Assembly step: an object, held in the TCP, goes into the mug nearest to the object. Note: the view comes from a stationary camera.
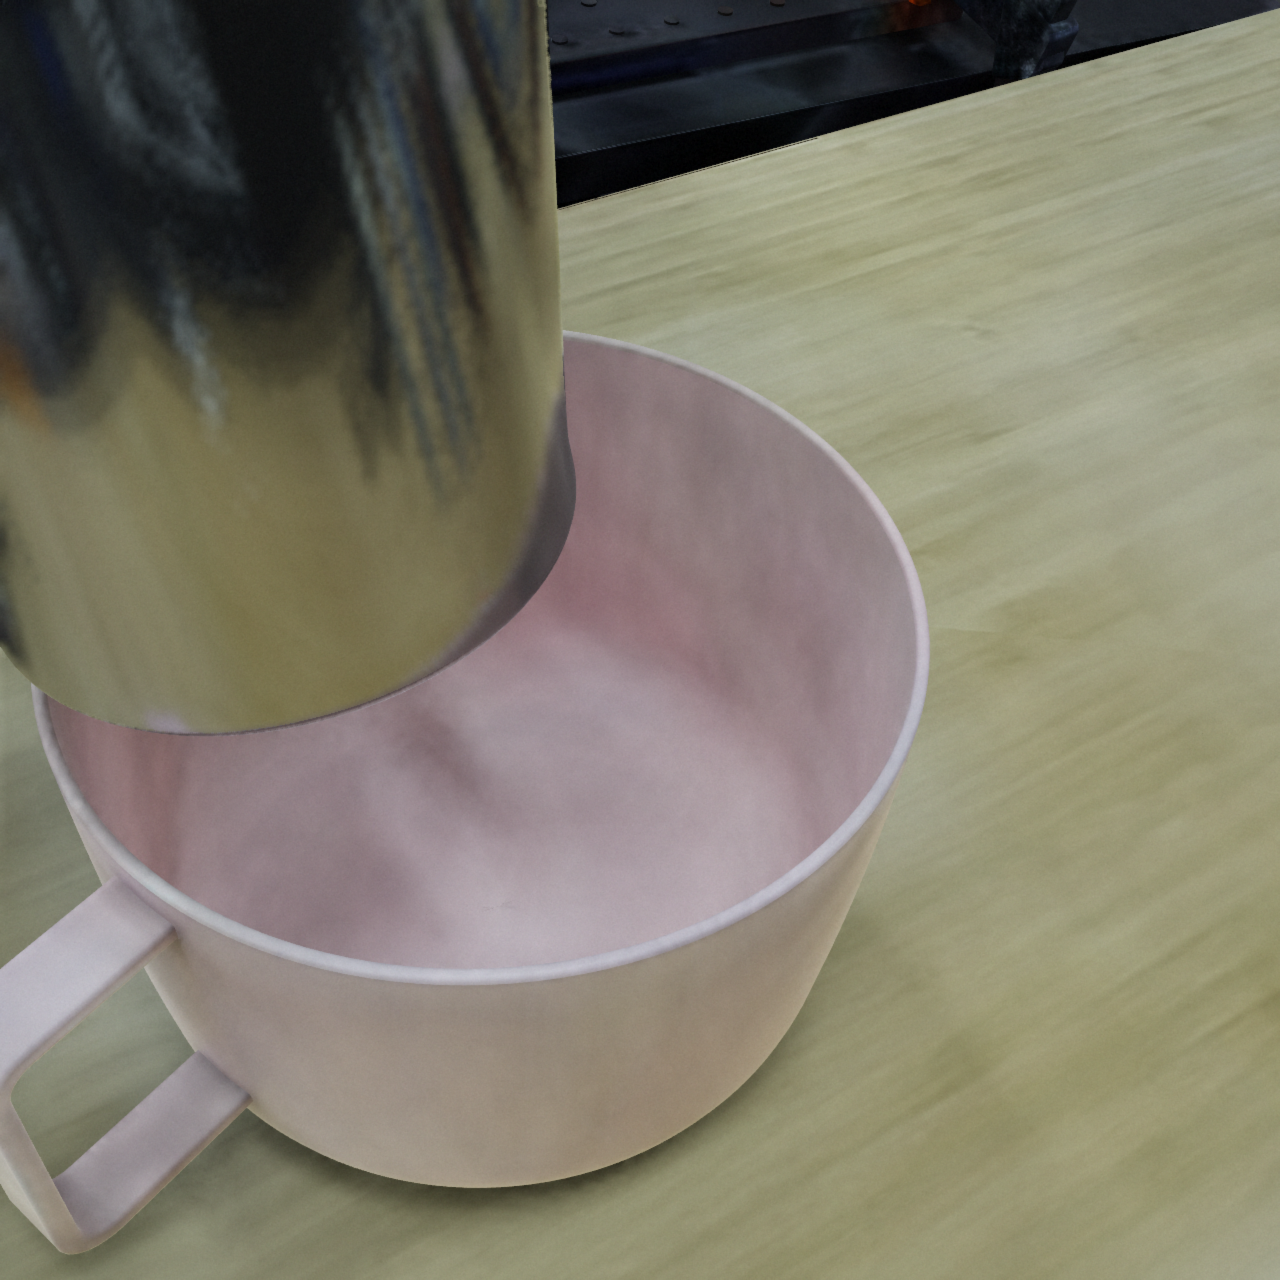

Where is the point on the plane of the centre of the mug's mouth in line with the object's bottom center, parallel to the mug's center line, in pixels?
(305, 616)

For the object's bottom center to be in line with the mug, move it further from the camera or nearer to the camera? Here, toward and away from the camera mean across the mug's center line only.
Further

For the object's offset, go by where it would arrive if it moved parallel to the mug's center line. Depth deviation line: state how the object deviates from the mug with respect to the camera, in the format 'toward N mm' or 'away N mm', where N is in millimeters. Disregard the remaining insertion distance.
toward 1.7 mm

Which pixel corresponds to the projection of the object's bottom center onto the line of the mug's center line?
(487, 504)

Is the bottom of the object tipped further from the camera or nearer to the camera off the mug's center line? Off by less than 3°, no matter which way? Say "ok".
Nearer

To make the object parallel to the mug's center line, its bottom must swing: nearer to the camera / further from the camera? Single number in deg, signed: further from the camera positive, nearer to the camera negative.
+5

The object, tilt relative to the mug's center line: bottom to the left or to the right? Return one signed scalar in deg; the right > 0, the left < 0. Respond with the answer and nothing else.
+7

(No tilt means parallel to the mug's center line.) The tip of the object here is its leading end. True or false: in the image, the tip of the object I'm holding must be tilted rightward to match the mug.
False

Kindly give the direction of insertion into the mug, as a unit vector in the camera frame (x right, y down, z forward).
[-0.05, 0.67, 0.74]

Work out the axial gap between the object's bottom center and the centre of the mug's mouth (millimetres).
16.7

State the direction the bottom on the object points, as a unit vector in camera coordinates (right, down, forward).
[0.09, 0.72, 0.69]

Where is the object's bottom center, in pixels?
(290, 529)

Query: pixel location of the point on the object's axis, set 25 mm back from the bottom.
(237, 367)

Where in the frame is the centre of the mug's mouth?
(490, 590)

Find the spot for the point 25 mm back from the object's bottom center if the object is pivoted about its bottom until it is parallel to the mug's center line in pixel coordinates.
(264, 375)

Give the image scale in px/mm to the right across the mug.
7.1

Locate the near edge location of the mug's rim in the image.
(549, 968)
